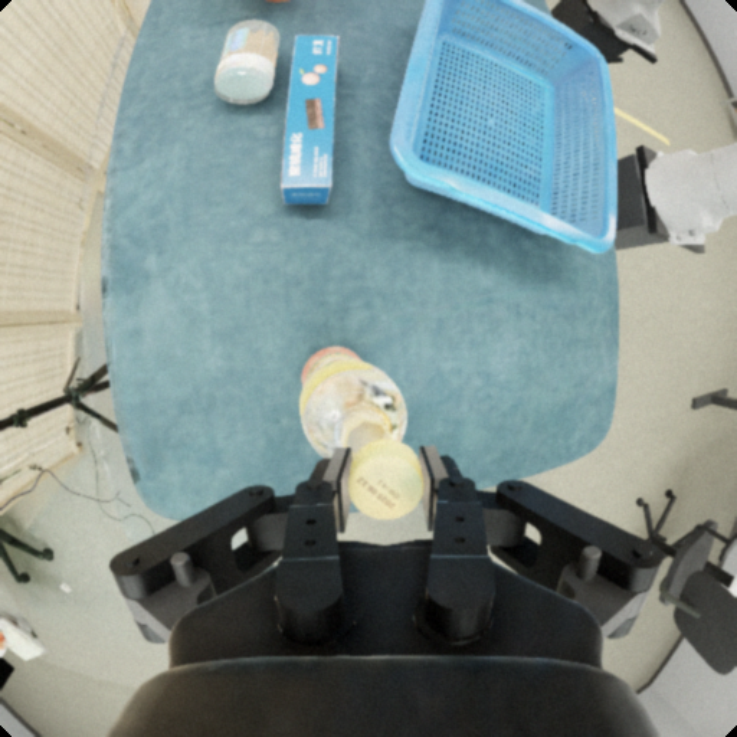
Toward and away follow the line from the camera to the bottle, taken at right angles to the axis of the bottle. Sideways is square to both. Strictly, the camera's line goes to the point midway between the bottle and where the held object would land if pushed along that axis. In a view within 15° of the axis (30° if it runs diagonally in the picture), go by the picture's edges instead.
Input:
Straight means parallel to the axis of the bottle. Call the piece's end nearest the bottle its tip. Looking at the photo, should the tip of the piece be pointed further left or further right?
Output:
It should be pointed further left.
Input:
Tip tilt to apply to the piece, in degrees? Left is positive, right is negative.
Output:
+11.5°
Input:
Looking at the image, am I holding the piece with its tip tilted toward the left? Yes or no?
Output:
No
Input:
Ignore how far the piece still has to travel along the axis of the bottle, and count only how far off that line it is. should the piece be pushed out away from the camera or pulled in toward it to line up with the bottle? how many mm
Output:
pulled in toward the camera, 5.9 mm
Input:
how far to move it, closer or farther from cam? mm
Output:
closer, 5.9 mm
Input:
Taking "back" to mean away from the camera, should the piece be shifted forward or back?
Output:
forward
